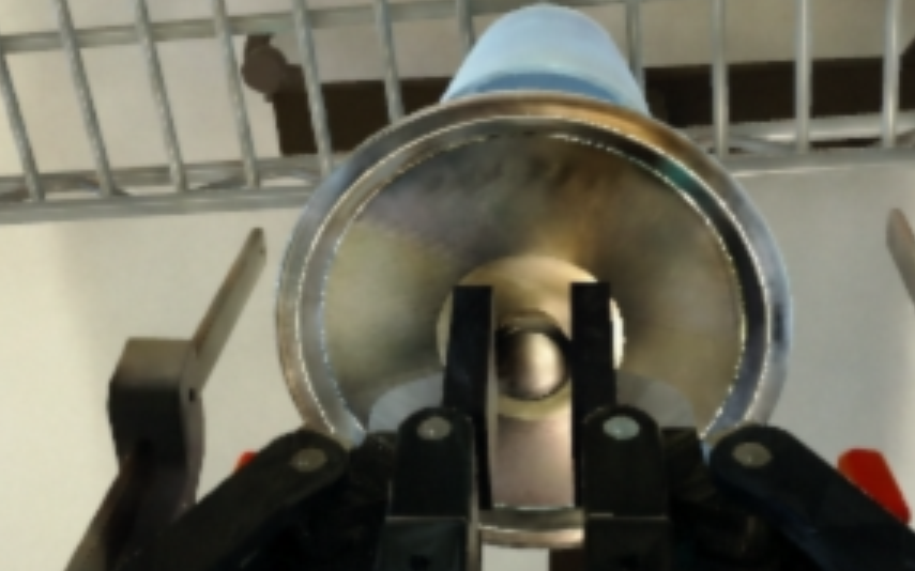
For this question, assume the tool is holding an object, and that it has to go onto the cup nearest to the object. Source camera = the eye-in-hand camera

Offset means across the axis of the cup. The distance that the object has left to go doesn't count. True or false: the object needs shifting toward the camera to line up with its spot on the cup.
True

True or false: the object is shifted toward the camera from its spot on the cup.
False

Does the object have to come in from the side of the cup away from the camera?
Yes

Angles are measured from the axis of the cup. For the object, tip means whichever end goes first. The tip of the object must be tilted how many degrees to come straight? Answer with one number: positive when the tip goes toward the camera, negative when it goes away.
+4°
